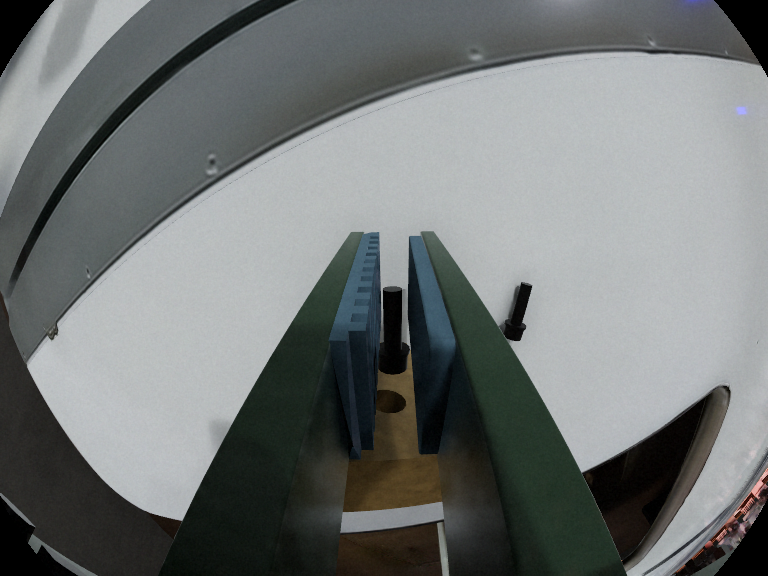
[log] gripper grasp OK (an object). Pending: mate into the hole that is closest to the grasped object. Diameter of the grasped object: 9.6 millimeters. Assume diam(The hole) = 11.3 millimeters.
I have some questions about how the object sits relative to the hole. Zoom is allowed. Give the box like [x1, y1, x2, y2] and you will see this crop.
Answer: [290, 260, 500, 470]
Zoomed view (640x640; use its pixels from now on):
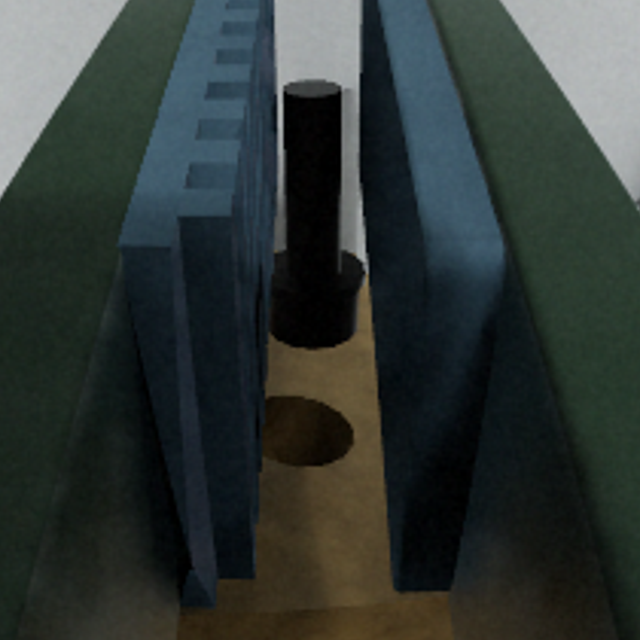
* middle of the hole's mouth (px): (296, 429)
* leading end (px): (313, 325)
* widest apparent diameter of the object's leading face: 89 px
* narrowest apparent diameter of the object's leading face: 46 px
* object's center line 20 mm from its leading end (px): (312, 122)
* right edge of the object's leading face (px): (358, 327)
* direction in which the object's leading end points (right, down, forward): [0.01, 0.96, 0.28]
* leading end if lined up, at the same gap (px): (313, 340)
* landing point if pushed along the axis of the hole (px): (296, 413)

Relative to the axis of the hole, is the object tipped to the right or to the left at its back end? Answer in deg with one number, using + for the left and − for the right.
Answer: 9

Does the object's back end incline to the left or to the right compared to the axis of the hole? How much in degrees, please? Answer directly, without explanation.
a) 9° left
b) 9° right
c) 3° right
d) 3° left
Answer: a

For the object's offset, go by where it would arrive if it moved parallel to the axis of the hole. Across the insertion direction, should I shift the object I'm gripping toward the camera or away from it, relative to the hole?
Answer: I should shift it toward the camera.
